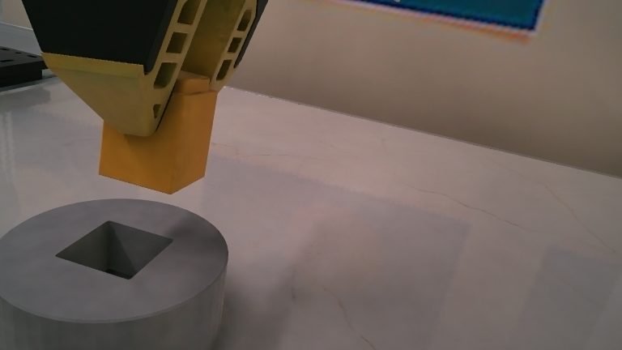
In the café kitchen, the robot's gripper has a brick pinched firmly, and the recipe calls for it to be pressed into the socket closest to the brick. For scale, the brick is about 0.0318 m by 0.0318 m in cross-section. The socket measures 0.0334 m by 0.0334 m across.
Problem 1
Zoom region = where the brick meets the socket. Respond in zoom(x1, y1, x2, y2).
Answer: zoom(10, 50, 280, 320)
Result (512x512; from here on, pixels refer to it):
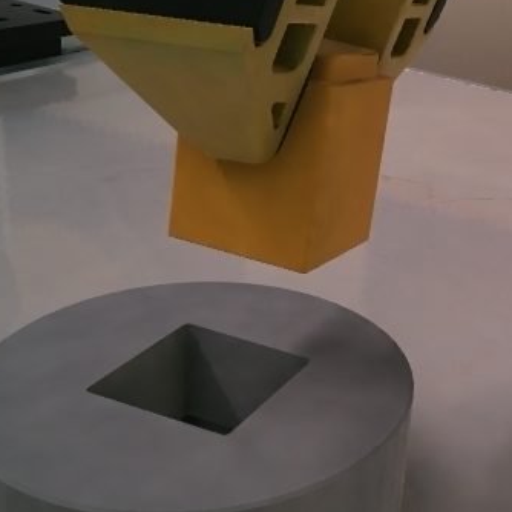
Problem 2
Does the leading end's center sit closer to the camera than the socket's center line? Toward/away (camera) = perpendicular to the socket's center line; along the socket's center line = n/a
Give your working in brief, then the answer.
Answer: Leading end at [274, 237], socket at [204, 374]
Gap along the axis ≈ 29.1 mm
Pushed straight in, it lands at [269, 351]
Its miss has a component of 21.3 px farther from the camera
Scale that way ≈ 2.35 px/mm
Offset = 21.3 / 2.35 = 9.1 mm
Answer: No
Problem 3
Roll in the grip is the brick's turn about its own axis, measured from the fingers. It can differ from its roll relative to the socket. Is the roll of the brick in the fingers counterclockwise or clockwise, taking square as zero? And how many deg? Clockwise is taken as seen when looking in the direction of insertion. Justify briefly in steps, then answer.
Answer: Across its leading end, its midline runs from [209, 219] to [340, 255]
Square in the fingers, that would run from [209, 219] to [339, 256]
So it's rolled about 1° counterclockwise
Answer: Counterclockwise, 1 deg
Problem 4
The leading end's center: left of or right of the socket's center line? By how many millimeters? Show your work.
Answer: Leading end at [274, 237], socket at [204, 374]
Gap along the axis ≈ 29.1 mm
Pushed straight in, it lands at [269, 351]
Its miss has a component of 64.2 px right
Scale that way ≈ 4.71 px/mm
Offset = 64.2 / 4.71 = 13.6 mm
Answer: Right, 13.6 mm
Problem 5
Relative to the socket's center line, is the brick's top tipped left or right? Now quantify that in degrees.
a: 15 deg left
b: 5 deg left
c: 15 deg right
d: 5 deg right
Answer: d
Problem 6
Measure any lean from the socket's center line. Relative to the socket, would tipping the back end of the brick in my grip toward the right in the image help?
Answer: No
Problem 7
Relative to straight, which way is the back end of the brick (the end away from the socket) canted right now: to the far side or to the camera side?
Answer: Far side
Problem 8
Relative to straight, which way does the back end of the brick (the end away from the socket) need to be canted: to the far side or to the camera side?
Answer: Camera side
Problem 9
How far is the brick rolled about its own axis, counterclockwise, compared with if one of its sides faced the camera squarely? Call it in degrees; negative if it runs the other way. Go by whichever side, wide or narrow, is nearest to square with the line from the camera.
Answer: -27
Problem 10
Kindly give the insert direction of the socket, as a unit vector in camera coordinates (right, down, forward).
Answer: [-0.16, 0.91, 0.38]
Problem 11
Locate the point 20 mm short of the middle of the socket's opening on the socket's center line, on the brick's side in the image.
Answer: [205, 293]
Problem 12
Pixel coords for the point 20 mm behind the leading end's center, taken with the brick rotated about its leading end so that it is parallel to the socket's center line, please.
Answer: [277, 151]
